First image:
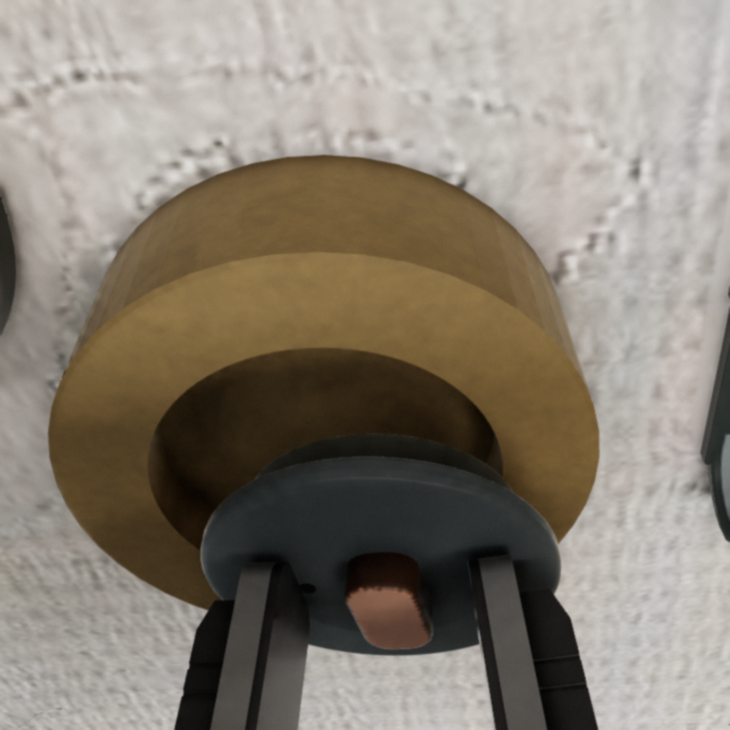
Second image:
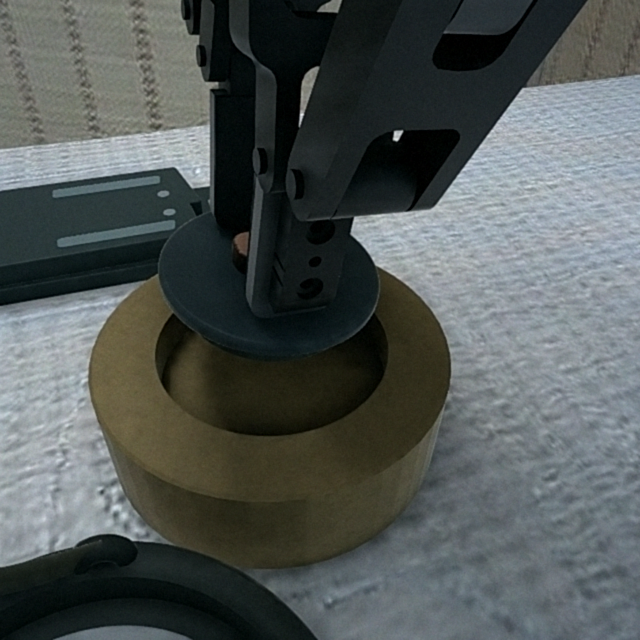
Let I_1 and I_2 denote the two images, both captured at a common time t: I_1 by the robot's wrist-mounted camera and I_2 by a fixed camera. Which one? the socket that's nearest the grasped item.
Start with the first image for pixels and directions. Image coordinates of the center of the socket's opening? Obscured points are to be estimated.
[326, 484]
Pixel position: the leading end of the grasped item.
[381, 517]
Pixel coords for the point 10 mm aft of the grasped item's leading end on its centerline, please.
[379, 566]
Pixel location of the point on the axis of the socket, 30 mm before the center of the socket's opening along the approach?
[321, 627]
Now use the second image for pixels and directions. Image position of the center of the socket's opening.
[273, 342]
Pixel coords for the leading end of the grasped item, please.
[268, 299]
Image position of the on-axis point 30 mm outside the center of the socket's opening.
[270, 256]
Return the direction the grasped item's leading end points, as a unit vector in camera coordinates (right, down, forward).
[-0.15, 0.71, 0.69]
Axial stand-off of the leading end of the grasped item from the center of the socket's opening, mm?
7.7 mm
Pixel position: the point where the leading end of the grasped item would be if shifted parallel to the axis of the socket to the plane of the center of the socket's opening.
[268, 319]
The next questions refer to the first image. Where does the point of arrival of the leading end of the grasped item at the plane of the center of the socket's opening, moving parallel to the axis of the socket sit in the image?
[380, 484]
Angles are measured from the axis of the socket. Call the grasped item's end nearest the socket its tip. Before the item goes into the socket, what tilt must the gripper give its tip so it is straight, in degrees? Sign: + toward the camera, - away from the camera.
-6°
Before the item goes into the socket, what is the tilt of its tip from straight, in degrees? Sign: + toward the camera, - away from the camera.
+6°
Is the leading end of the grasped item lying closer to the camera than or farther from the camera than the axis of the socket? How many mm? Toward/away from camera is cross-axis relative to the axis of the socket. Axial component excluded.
0.2 mm farther
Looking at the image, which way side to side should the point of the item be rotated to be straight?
Left
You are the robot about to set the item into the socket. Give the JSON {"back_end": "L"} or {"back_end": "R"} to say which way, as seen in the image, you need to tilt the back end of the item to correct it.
{"back_end": "R"}
